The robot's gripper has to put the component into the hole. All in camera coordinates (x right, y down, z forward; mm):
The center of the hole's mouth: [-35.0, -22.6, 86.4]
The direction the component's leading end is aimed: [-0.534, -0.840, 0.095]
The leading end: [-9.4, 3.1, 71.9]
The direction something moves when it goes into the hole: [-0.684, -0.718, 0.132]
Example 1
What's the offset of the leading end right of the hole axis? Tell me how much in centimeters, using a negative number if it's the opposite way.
-0.03
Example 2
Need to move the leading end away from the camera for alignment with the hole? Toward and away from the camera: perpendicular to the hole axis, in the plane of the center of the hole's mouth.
yes
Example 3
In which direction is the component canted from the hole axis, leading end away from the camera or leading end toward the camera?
toward
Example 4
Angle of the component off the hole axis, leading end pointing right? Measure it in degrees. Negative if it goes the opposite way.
+11
